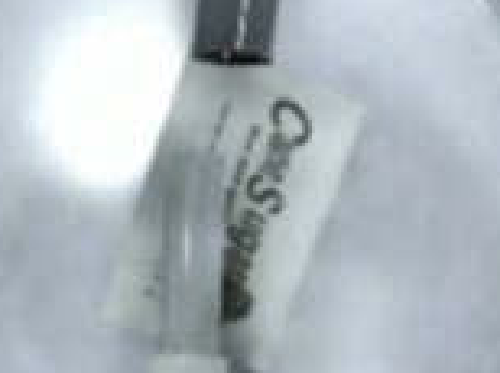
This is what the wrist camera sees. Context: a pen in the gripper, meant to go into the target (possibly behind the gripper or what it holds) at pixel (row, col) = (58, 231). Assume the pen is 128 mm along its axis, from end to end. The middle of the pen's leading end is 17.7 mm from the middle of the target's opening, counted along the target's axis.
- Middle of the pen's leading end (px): (196, 159)
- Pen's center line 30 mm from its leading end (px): (188, 324)
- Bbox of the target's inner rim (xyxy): [192, 51, 270, 64]
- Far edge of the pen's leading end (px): (196, 168)
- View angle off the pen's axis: 72.5 degrees
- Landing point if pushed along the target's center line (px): (209, 54)
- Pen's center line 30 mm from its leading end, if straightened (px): (177, 323)
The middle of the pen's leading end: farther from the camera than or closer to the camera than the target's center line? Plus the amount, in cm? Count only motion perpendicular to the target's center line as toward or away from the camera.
Hard to tell from this view: somewhere between 0.6 cm closer and 0.9 cm farther. A closer look or another angle would help.
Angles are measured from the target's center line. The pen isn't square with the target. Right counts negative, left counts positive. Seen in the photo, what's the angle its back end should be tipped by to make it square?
3.7°
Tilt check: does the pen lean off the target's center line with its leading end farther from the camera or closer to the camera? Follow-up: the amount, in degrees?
Farther, 14.7 degrees
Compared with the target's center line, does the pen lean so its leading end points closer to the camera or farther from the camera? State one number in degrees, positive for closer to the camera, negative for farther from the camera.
-14.7
